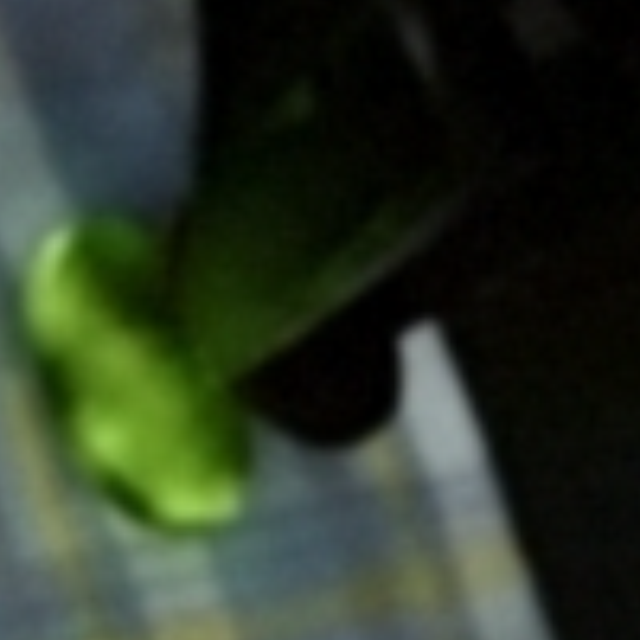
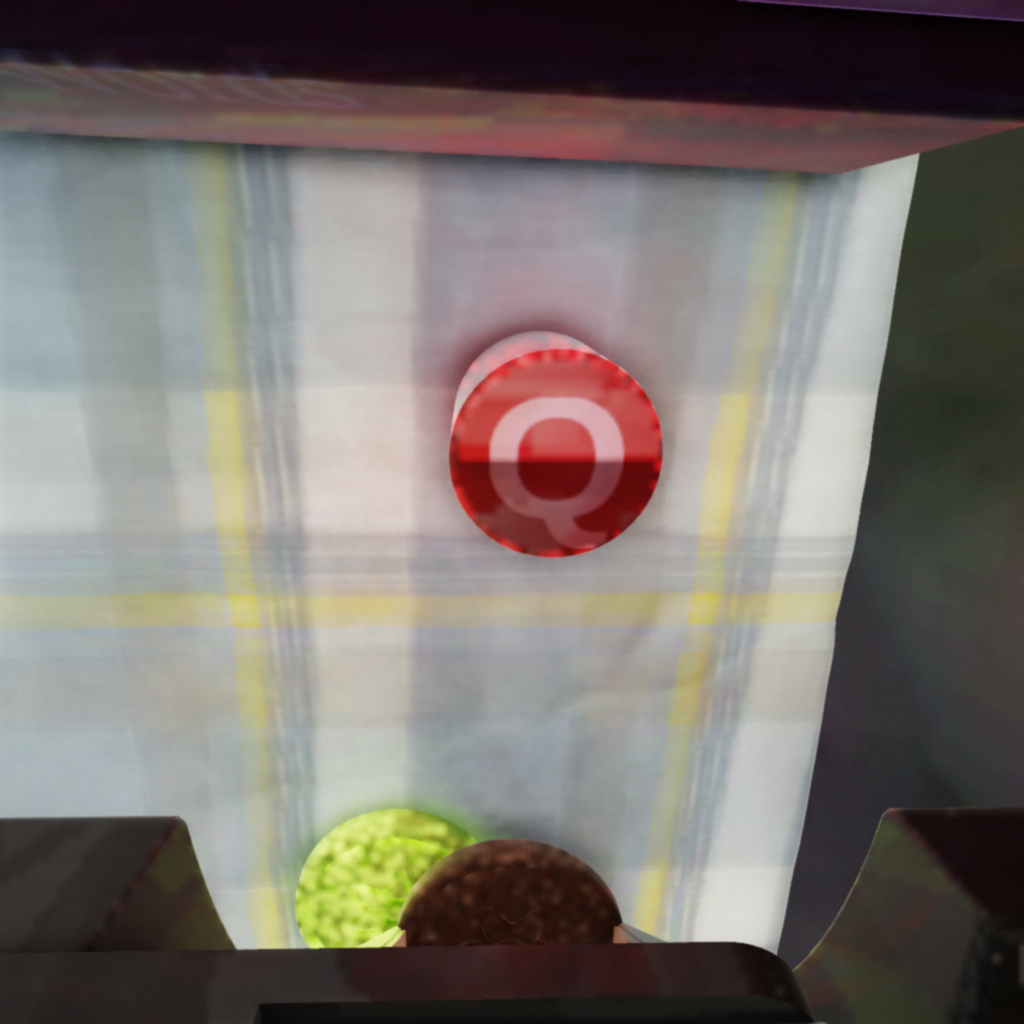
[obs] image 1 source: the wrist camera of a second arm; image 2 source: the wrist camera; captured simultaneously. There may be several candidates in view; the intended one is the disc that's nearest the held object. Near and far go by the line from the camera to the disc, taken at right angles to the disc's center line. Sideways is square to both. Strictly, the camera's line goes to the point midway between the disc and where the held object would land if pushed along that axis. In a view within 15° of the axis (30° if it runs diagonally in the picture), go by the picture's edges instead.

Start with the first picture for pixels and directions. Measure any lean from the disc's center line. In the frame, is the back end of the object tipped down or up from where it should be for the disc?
up
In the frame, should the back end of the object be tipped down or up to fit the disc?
down
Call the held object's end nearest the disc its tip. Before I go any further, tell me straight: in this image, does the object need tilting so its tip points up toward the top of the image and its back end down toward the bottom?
Yes
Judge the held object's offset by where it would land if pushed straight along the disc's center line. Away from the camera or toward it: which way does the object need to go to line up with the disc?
toward
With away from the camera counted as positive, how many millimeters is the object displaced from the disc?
25.1 mm
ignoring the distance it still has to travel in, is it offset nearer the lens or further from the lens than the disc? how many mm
further from the lens, 25.1 mm
